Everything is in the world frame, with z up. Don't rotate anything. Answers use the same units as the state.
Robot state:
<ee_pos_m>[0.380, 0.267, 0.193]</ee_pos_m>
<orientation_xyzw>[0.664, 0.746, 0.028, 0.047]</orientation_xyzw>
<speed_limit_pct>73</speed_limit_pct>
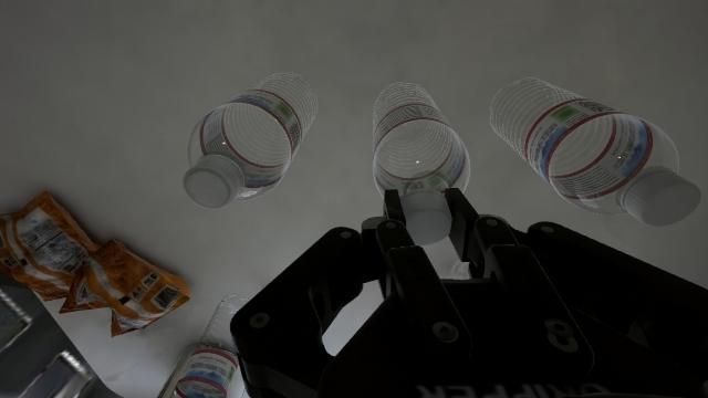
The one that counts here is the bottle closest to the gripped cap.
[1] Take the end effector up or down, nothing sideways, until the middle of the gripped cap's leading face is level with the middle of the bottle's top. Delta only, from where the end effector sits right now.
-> [0.000, 0.000, -0.016]
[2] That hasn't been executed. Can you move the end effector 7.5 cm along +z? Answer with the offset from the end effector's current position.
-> [0.000, 0.000, 0.075]
